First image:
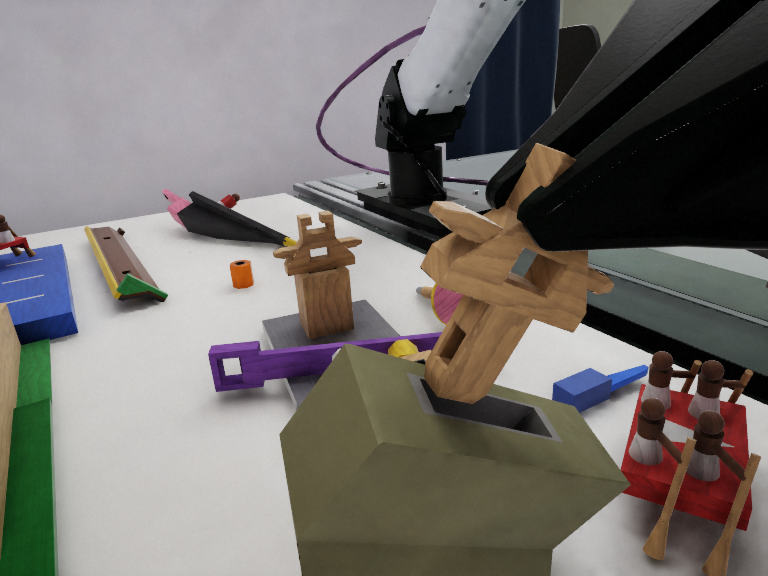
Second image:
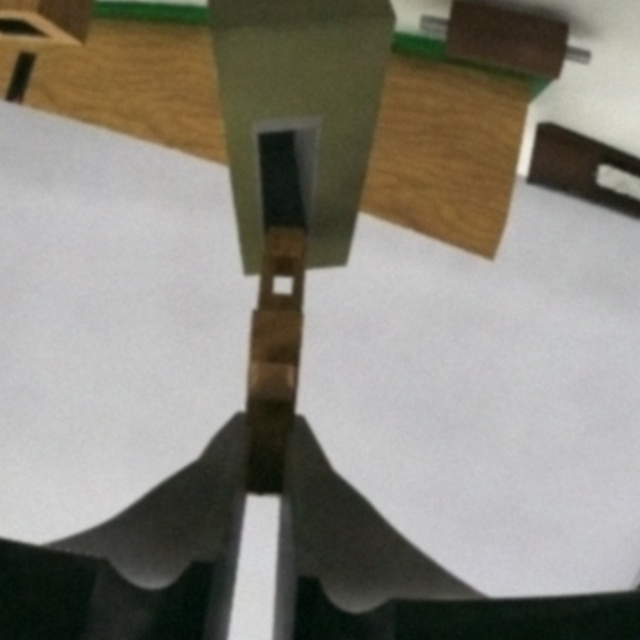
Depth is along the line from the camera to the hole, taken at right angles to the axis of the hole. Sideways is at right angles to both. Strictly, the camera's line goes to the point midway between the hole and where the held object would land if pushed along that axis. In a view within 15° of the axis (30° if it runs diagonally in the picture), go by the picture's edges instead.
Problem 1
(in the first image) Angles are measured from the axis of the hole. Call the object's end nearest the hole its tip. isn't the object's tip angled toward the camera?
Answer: yes
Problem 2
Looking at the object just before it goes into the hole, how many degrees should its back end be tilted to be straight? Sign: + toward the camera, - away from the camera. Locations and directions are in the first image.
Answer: +5°
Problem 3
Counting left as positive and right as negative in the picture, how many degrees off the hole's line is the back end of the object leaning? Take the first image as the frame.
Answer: 10°
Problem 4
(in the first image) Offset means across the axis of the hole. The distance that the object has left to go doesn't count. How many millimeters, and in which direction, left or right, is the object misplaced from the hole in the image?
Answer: 11 mm, left
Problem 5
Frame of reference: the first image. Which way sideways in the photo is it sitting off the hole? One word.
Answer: left
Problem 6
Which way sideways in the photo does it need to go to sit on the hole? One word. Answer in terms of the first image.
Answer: right
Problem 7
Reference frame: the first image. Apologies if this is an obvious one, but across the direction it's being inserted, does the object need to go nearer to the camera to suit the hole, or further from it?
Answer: further
